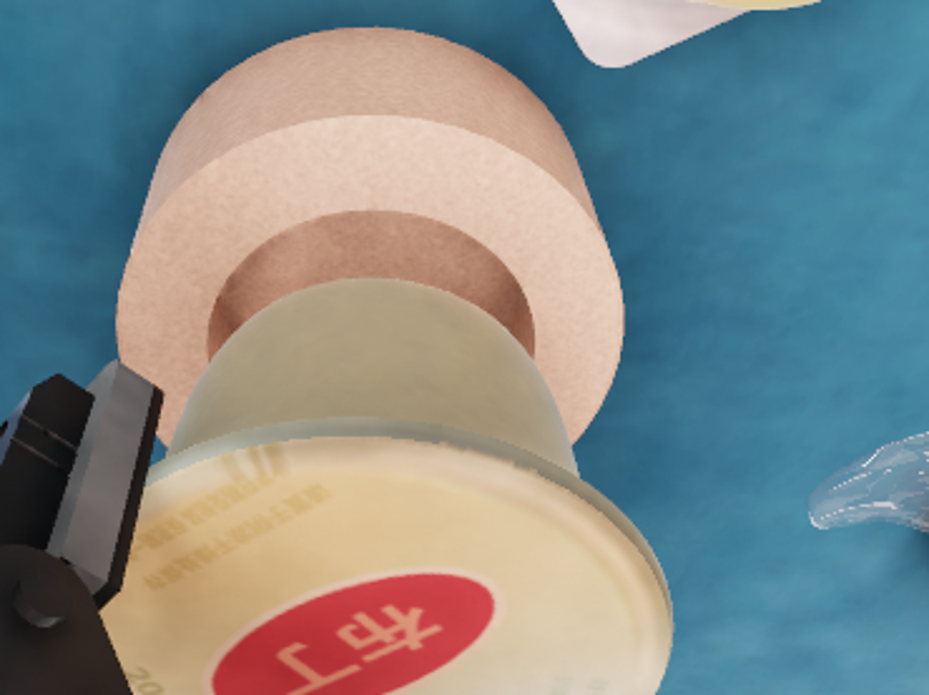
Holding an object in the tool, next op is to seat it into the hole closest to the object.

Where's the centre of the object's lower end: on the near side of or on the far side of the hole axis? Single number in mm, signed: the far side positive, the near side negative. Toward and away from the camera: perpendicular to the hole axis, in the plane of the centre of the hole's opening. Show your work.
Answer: Leading end at [375, 412], hole at [371, 355]
Gap along the axis ≈ 32.1 mm
Pushed straight in, it lands at [372, 302]
Its miss has a component of 53.1 px to the near side
Scale that way ≈ 4.31 px/mm
Offset = 53.1 / 4.31 = 12.3 mm
=> -12.3

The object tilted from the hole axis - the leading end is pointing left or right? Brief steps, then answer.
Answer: Leading end at [375, 412]
50 mm back along its center line: [363, 664]
If it were straight, that would be at [382, 664]
The difference has a component of 18.7 px left
At about 7.88 px/mm, that's 18.7 / 7.88 = 2.4 mm
Its tail end leans asin(2.4 / 50) = 3° that way, so its leading end points right
=> right

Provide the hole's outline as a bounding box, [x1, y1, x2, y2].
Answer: [207, 210, 535, 474]

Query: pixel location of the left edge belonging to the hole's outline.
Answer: [207, 359]

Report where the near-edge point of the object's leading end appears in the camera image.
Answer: [371, 272]

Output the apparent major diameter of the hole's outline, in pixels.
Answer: 328 px

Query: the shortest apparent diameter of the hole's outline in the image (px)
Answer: 264 px

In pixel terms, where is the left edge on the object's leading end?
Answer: [212, 411]

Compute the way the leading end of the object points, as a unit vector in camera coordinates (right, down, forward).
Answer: [0.02, -0.65, 0.76]

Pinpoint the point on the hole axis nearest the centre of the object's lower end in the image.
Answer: [374, 468]
